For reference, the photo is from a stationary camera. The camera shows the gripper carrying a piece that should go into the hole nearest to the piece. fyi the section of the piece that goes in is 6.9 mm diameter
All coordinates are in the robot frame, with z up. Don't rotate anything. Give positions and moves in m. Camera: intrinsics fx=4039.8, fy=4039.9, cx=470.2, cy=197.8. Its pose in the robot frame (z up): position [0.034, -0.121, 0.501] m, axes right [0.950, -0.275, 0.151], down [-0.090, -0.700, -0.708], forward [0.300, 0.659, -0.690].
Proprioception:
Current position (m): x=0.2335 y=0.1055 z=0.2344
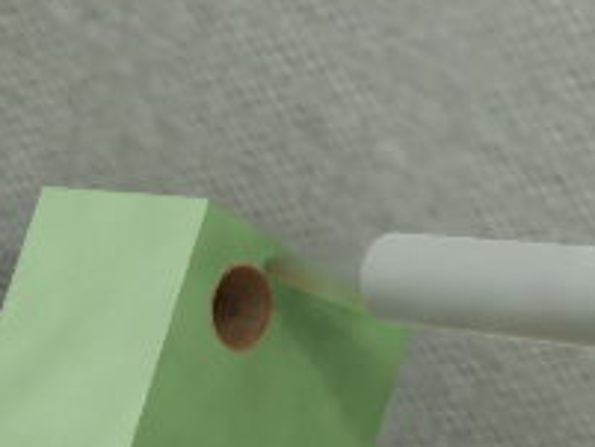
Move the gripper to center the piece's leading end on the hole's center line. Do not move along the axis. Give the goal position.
x=0.2315 y=0.1016 z=0.2314
